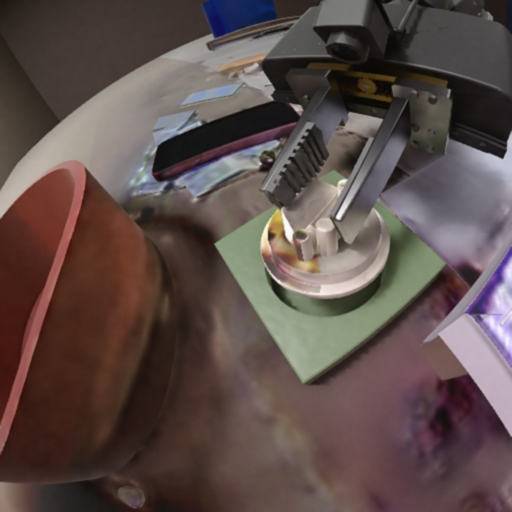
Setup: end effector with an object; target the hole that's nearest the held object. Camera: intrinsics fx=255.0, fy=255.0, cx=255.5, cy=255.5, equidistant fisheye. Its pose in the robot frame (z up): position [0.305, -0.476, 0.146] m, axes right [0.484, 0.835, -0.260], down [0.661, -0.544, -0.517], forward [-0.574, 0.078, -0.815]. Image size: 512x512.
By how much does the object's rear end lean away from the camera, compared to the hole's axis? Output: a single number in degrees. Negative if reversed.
4
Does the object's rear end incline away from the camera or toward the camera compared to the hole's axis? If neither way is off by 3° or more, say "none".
Away
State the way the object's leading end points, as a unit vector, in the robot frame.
[0.07, -0.03, -1.00]
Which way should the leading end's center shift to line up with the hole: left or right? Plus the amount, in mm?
Left, 0.5 mm
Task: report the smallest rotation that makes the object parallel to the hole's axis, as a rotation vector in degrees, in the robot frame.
[2, 4, 0]
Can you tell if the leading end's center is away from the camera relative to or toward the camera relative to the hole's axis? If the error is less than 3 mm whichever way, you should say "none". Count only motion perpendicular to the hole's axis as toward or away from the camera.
none
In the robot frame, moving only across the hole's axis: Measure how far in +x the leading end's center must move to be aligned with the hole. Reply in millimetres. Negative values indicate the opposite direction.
0.4
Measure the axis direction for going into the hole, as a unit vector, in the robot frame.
[0.00, 0.00, -1.00]
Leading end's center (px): (325, 241)
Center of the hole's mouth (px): (325, 256)
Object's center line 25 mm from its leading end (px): (321, 206)
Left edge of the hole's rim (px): (264, 260)
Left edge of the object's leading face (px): (262, 245)
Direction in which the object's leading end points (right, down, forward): [0.26, 0.58, 0.77]
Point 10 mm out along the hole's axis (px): (324, 247)
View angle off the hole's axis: 31°
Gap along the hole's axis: 14.5 mm
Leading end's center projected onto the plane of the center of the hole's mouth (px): (325, 255)
